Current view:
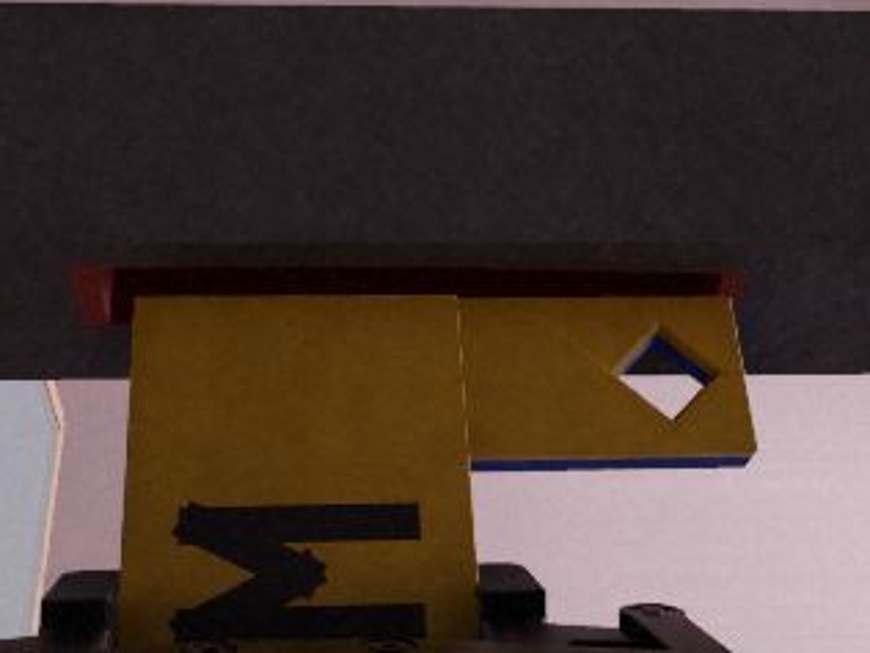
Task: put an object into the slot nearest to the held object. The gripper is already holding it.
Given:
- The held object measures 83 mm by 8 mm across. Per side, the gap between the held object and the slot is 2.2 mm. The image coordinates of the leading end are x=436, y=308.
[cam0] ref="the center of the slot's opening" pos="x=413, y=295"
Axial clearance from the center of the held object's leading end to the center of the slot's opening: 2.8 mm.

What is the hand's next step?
Tilt the object's rear end 9° toward the viewer, pivoting on its leading end. Move the object 3 mm to the left. Then push it straight in.
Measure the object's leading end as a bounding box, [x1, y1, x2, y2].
[136, 293, 727, 324]
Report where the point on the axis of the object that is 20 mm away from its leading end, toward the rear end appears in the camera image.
x=445, y=437
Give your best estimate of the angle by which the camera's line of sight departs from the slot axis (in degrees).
51
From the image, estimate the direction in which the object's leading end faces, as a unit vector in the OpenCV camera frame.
[-0.05, -0.88, 0.46]
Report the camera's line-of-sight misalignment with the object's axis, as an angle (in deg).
60
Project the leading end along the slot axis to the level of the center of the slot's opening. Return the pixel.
x=435, y=292
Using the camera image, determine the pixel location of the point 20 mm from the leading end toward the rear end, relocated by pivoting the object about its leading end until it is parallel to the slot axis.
x=444, y=426
